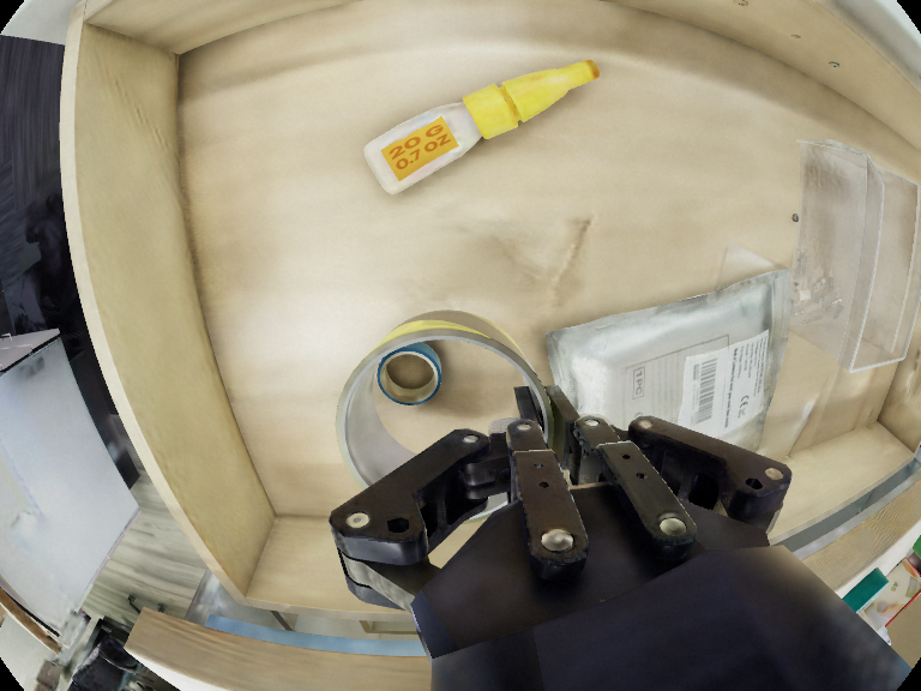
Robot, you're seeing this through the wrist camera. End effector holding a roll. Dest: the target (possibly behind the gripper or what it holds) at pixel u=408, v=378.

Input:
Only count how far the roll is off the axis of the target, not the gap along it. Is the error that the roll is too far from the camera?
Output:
Yes

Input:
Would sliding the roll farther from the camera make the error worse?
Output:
Yes

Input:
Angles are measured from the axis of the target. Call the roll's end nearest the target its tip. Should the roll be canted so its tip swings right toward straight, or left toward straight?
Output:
Left

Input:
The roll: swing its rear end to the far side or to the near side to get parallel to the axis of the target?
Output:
far side

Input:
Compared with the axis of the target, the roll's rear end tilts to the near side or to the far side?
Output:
near side

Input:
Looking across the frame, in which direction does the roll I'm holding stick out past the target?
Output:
To the right.

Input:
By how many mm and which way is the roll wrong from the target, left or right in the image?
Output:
20.9 mm right

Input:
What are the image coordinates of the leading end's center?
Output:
(448, 394)

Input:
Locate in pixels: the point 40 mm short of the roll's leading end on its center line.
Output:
(444, 426)

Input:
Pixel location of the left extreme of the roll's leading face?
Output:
(365, 386)

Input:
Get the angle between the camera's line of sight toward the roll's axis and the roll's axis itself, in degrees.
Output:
20 degrees

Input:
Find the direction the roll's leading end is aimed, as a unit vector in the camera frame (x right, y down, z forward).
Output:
[0.00, -0.21, 0.98]

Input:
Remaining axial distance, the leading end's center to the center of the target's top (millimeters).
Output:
9.9 mm

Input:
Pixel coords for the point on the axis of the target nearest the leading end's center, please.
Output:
(407, 387)

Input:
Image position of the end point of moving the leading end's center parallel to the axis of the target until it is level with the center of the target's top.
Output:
(447, 384)
